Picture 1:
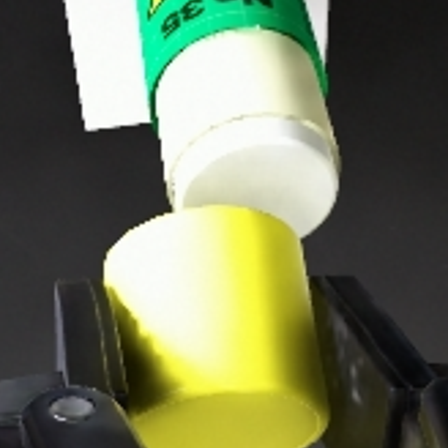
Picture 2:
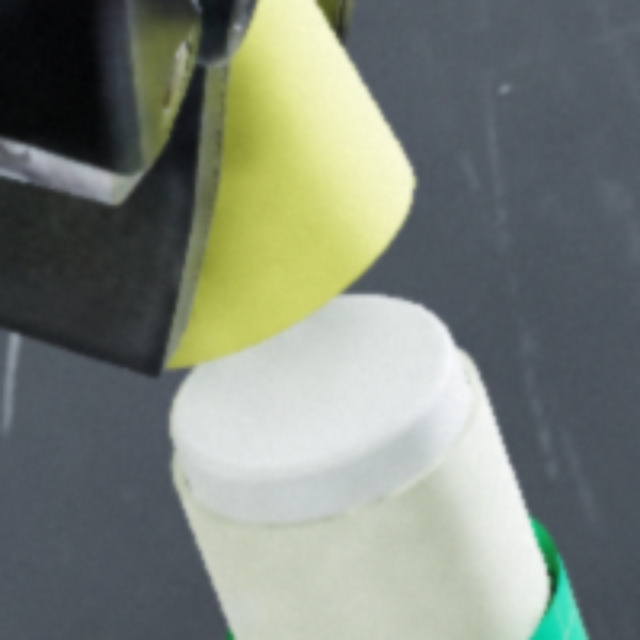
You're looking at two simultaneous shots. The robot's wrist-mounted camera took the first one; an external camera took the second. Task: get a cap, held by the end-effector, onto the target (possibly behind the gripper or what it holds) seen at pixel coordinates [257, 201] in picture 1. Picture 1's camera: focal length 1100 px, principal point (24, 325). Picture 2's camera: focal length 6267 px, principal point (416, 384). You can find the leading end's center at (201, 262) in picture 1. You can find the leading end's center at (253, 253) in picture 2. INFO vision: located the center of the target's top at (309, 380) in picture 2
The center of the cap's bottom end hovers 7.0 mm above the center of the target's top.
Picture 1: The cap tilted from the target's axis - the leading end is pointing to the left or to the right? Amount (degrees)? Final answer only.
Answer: 1° right
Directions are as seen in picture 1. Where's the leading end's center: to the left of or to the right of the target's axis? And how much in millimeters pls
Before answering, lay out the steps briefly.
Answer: Leading end at (201, 262), target at (257, 201)
Gap along the axis ≈ 7.0 mm
Pushed straight on, it lands at (197, 230)
Its miss has a component of 64.2 px to the left
Scale that way ≈ 6.49 px/mm
Offset = 64.2 / 6.49 = 9.9 mm
=> 9.9 mm left
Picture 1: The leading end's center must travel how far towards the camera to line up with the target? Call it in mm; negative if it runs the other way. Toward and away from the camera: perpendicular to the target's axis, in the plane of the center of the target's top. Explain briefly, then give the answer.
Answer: Picture 1: leading end at (201, 262), target at (257, 201)
Picture 2: leading end at (253, 253), target at (309, 380)
Let g be the gap along the axis, d the offset away from picture 1's camera, and s the offset to the right in picture 1
s ≈ -9.9 mm
In picture 1 it looks 7.4 mm out along the axis: 0.71 g + 0.7 d + 0.03 s = 7.4
In picture 2 it looks -0.7 mm across the axis (right is positive): -0.95 d - 0.3 s = -0.7
Solving: g = 7.0 mm, d = 3.9 mm
=> 3.9
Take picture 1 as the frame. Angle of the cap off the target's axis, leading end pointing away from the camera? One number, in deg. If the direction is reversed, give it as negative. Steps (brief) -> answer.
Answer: If it were straight, the cap would be seen about 48° from end-on
It's seen about 58° from end-on
Its rear end leans 58 - 48 = 10° further from the camera, so its leading end points nearer to the camera
=> -10
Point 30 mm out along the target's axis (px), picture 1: (287, 353)
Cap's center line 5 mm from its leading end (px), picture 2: (225, 207)
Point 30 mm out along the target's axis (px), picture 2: (201, 87)
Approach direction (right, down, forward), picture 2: [0.28, 0.79, 0.55]
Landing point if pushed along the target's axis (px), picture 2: (277, 319)
